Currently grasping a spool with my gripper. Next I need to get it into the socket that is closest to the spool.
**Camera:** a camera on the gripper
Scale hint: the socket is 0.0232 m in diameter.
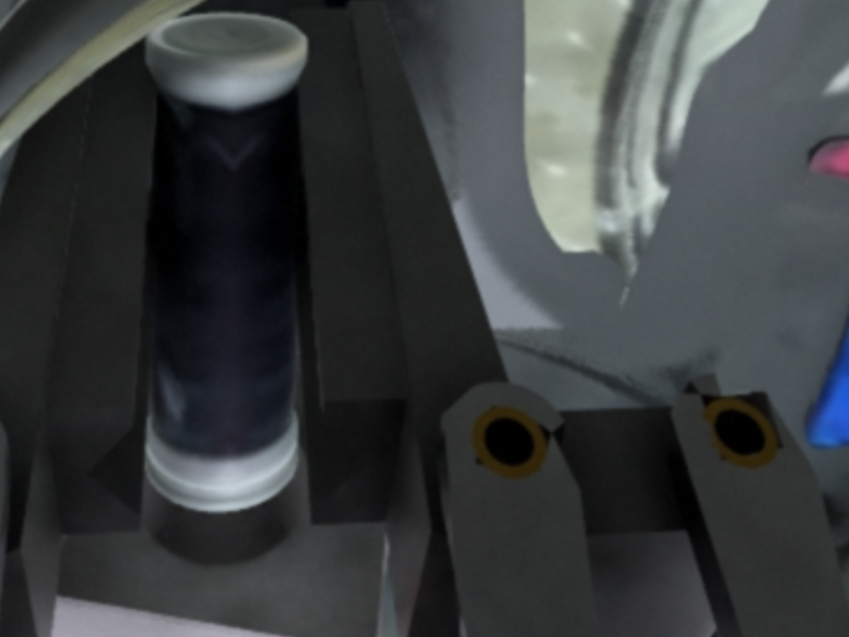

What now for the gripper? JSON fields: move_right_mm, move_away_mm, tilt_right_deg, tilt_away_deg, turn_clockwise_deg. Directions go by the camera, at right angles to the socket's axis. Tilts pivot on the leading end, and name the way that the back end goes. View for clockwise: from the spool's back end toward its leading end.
{"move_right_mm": 0.1, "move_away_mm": 0.1, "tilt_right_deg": 0, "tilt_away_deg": -16, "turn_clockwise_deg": 0}
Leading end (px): (221, 459)
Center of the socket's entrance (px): (222, 479)
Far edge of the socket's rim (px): (222, 404)
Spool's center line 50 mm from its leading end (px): (226, 99)
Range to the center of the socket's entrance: 16.1 cm
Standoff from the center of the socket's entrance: 4.1 mm
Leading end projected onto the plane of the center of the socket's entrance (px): (221, 480)
